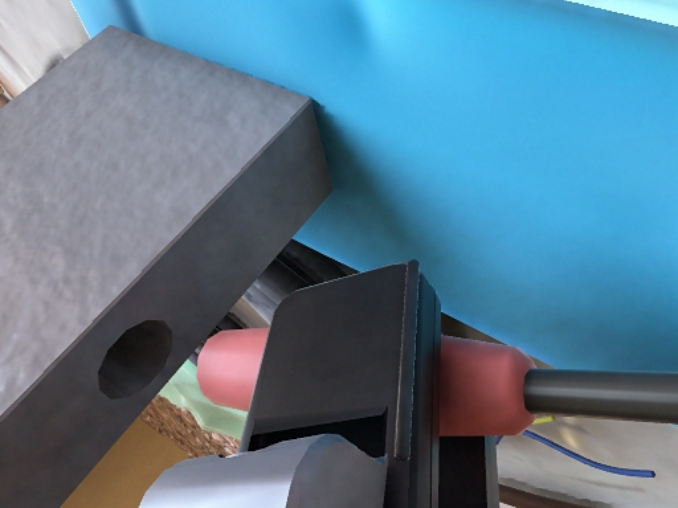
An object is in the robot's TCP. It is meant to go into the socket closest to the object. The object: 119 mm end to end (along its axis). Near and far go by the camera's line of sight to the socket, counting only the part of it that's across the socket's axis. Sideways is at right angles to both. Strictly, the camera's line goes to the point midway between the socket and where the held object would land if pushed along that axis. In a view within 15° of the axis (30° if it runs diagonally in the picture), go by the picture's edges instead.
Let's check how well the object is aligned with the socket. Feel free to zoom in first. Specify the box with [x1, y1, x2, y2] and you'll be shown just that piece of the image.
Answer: [50, 170, 300, 420]
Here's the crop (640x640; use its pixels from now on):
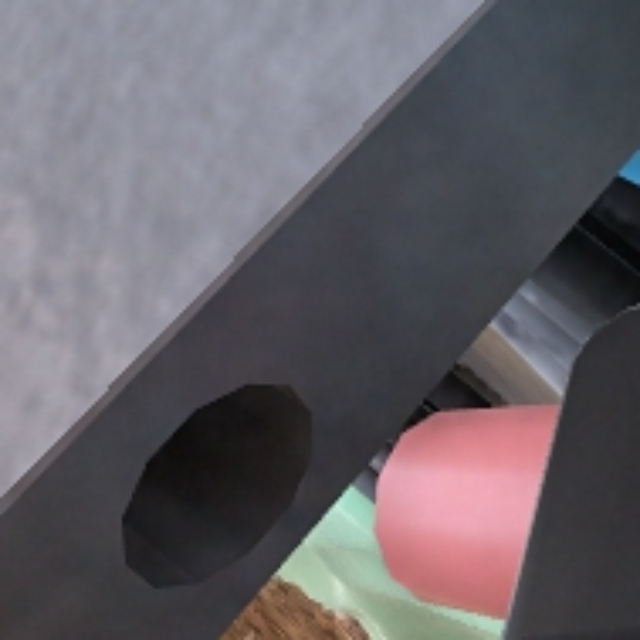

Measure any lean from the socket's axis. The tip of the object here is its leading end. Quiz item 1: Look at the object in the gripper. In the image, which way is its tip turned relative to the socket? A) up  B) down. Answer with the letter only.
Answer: B

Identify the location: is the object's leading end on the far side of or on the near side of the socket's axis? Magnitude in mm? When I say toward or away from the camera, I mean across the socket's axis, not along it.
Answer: 0.5 mm to the far side

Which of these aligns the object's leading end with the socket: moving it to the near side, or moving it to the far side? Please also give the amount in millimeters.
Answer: 0.5 mm to the near side

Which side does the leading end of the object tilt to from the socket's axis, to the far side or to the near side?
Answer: far side
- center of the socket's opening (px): (223, 485)
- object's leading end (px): (426, 505)
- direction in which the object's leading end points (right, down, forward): [-0.81, 0.07, 0.58]
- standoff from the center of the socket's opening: 13.2 mm
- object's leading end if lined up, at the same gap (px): (360, 588)
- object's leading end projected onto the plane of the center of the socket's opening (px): (288, 409)
